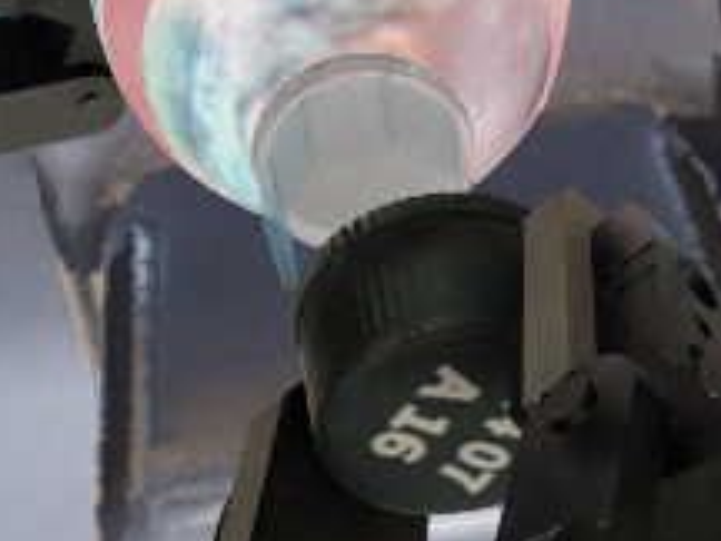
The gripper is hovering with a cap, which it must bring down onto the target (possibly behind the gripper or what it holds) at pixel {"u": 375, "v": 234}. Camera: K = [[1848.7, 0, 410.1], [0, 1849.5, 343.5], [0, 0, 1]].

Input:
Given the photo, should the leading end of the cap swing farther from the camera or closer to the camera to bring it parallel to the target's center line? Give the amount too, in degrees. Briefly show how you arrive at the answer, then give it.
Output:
If it were straight, the cap would be seen about 39° from end-on
It's seen about 46° from end-on
Its back end leans 46 - 39 = 7° farther from the camera, so its leading end points closer to the camera
Answer: Farther, 7°
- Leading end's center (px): (434, 299)
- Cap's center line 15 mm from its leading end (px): (457, 401)
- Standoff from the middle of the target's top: 13.8 mm
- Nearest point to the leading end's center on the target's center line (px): (387, 310)
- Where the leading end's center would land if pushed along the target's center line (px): (420, 223)
